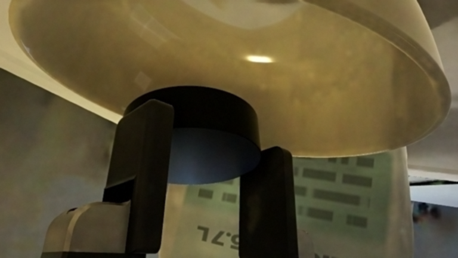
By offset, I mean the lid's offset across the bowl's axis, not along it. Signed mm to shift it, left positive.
-8.9 mm

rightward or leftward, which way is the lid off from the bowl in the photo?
leftward

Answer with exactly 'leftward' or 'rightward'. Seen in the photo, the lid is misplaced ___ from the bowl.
leftward

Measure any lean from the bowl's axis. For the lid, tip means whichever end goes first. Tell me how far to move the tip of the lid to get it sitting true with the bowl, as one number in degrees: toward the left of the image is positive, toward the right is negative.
-11.3°

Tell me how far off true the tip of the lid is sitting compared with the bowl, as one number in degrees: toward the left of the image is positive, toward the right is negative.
11.3°

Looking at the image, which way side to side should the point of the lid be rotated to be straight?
Right

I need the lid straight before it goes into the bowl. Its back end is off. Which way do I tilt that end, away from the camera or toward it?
Away from the camera.

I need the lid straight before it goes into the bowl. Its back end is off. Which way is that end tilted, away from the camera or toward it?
Toward the camera.

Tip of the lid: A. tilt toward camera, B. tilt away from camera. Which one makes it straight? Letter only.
A
